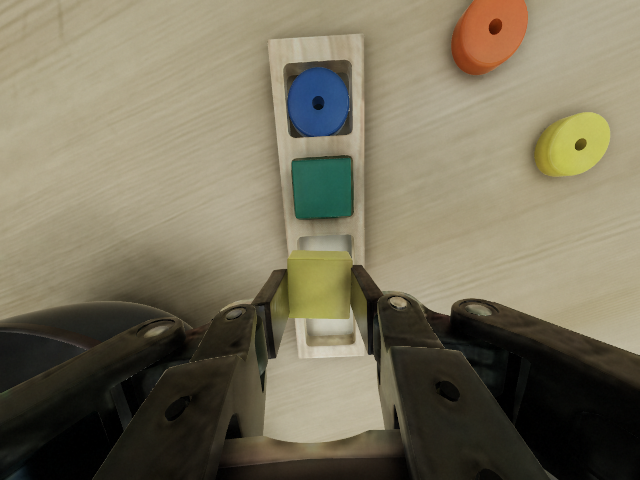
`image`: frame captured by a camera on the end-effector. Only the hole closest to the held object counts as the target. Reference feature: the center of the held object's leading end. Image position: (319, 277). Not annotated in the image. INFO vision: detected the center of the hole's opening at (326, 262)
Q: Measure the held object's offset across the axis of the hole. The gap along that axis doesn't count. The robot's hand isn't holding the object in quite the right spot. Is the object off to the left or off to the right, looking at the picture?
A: It's off to the left.
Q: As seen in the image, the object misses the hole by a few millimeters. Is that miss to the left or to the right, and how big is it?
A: To the left, 5.0 mm
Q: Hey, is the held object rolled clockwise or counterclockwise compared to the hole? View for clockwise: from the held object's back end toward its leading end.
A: clockwise
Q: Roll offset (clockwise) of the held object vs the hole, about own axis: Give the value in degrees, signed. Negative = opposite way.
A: 4
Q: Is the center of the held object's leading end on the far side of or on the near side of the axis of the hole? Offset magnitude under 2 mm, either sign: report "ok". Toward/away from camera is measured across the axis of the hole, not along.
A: ok
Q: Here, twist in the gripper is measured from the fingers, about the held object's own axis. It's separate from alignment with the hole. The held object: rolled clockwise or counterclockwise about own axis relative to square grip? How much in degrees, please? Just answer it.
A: clockwise, 5°
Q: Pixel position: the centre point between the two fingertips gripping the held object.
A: (319, 284)
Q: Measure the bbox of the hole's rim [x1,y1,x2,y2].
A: [296, 233, 355, 288]
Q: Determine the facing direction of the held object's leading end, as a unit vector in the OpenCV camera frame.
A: [0.00, -0.19, 0.98]
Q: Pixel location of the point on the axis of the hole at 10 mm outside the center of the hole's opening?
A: (327, 267)
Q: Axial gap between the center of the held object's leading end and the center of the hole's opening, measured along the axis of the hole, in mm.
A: 25.9 mm
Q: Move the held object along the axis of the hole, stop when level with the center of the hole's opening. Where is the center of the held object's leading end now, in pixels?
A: (319, 261)
